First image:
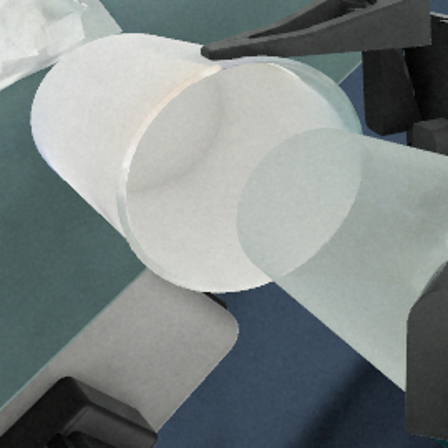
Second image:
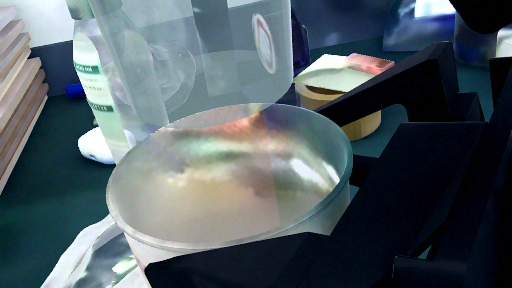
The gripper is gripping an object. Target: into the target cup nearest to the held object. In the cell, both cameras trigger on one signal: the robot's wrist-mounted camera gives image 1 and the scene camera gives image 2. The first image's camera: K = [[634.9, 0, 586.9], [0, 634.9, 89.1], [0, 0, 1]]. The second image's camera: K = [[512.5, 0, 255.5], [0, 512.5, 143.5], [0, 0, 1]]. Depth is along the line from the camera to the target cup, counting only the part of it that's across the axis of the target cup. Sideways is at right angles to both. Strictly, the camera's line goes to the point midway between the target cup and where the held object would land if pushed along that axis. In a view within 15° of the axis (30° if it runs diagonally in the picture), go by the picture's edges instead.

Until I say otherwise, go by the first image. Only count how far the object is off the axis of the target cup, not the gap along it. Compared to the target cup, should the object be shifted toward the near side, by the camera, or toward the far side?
Toward the near side, 3.5 mm.
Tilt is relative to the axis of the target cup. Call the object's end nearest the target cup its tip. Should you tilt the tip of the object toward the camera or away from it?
away
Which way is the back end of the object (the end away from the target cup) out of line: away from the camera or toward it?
Away from the camera
